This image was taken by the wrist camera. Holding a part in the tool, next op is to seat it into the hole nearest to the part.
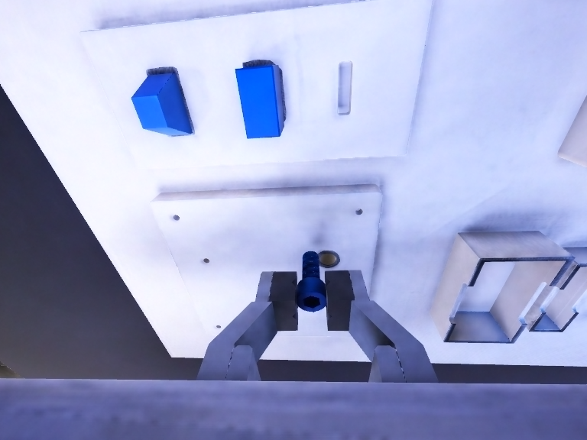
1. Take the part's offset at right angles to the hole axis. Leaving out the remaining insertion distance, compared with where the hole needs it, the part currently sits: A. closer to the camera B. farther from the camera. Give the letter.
A
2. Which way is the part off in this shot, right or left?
It's off to the left.
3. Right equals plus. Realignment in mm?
8.9 mm
